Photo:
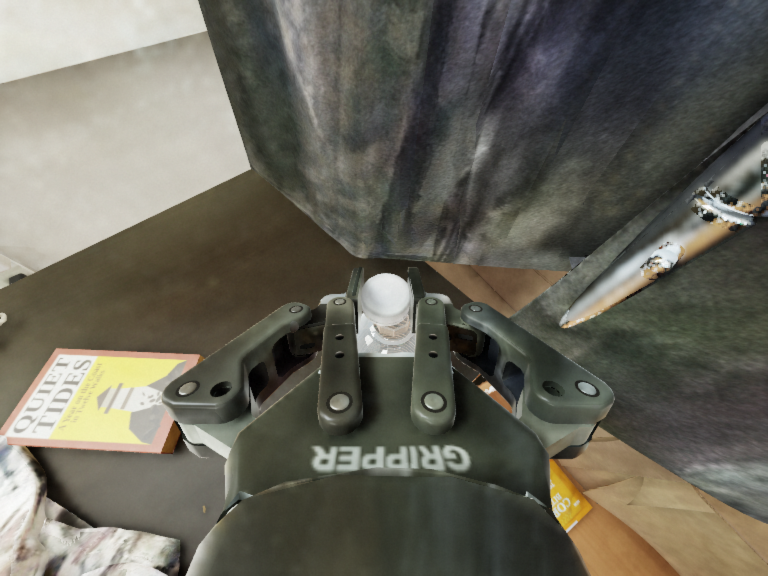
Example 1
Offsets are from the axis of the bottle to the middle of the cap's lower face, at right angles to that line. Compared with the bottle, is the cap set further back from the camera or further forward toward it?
Further back

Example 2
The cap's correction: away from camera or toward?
Toward the camera.

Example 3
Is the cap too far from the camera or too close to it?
Too far from the camera, by 2.3 mm.

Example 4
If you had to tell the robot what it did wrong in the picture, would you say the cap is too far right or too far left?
I'd say it's too far left.

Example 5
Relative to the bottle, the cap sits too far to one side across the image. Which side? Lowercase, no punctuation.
left

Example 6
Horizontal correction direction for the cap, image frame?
right
